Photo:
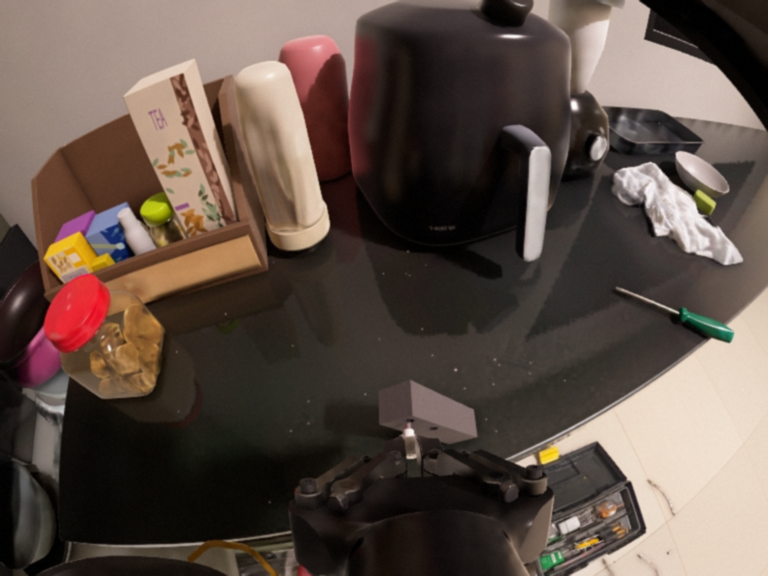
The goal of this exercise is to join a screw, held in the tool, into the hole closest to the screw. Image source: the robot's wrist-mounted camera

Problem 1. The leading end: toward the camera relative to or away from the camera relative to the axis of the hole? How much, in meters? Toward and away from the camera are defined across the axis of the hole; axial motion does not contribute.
Can't tell exactly from this view: somewhere between 0.0080 m toward and 0.0020 m away. I'd look again from closer, or from another side.

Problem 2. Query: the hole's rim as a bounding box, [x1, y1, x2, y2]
[401, 419, 414, 422]

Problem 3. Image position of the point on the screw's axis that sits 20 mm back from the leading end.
(409, 451)

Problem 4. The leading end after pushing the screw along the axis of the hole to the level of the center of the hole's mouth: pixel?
(407, 421)

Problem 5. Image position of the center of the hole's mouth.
(408, 421)

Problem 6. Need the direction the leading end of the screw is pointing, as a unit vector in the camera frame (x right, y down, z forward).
[-0.02, -0.70, 0.72]
